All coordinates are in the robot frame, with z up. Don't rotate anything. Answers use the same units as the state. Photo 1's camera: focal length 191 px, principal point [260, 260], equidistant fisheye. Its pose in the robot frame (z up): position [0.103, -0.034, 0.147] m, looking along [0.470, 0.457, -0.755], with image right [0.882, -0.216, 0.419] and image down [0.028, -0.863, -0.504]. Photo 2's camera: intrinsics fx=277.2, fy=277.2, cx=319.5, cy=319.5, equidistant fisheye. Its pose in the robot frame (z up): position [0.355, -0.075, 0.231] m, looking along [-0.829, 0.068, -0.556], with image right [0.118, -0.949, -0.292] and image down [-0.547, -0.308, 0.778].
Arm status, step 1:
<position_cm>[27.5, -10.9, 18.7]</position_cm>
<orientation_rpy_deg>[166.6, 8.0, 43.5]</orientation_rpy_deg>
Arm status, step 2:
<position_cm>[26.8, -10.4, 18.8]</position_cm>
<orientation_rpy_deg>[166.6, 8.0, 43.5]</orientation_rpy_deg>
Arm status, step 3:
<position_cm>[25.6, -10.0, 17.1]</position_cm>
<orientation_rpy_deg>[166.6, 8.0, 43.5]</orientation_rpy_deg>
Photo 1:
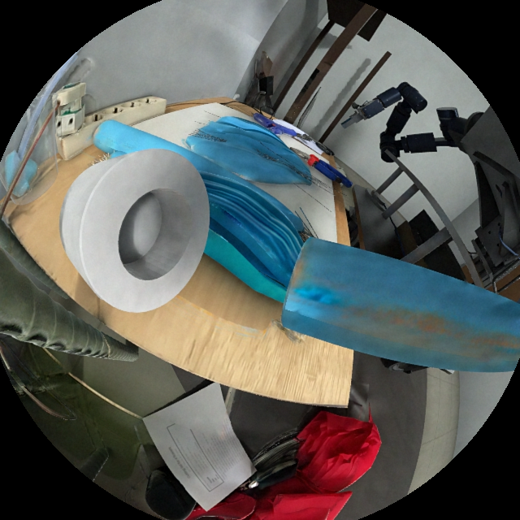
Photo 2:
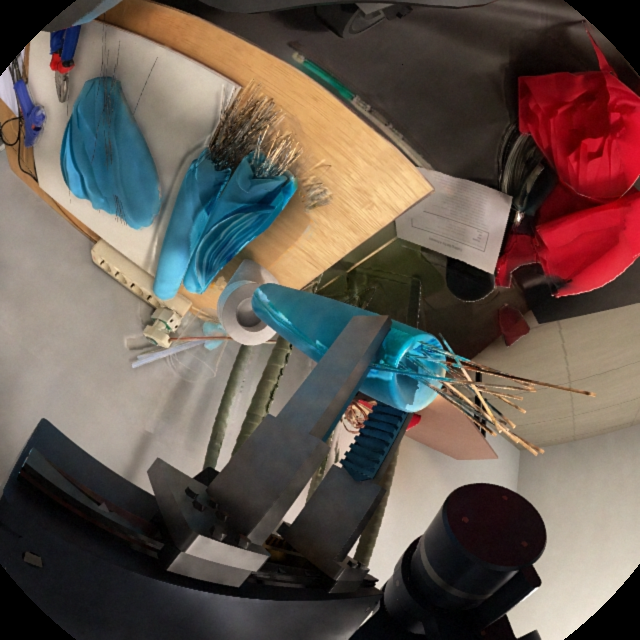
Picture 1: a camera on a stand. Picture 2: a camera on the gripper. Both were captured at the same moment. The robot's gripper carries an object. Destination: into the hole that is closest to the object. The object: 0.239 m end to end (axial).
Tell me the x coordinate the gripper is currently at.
25.6
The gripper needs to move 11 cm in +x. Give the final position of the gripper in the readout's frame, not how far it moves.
[36.6, -10.0, 17.1]
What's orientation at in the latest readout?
[166.6, 8.0, 43.5]
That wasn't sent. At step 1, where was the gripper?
[27.5, -10.9, 18.7]
